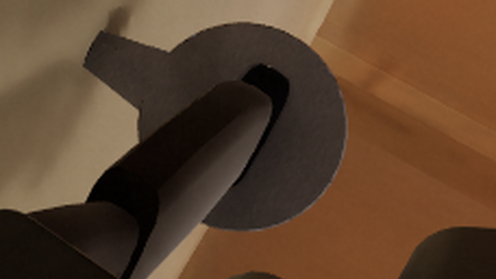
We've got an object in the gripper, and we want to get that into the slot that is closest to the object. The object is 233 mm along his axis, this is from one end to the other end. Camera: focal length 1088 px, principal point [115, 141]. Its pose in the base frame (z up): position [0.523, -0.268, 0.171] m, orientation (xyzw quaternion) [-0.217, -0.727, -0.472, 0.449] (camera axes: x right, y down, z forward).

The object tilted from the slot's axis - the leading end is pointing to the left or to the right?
Right
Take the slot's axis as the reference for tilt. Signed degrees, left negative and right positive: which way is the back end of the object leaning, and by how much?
-13°
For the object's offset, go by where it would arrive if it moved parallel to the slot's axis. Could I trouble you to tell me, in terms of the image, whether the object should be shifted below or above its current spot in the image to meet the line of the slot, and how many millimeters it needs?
Above, 1.2 mm
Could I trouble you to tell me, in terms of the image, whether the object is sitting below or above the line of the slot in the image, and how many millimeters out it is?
Below, 1.2 mm
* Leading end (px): [232, 133]
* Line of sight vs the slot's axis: 5 degrees
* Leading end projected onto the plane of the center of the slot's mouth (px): [235, 132]
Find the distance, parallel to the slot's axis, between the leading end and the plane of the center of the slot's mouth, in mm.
Unclear when looking along the axis: roughly 0 to 25 mm. A look from the side would settle it.
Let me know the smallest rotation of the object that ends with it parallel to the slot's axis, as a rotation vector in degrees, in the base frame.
[-3, -2, -20]
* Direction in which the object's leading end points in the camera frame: [0.40, -0.30, 0.87]
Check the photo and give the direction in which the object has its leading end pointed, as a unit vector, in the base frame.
[-0.81, 0.59, 0.07]
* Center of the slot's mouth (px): [240, 127]
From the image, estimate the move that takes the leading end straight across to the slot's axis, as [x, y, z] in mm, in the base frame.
[-1.5, -1.0, 0.6]
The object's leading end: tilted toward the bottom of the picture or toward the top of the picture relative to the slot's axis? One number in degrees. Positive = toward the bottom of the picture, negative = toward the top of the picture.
-15
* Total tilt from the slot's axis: 20 degrees
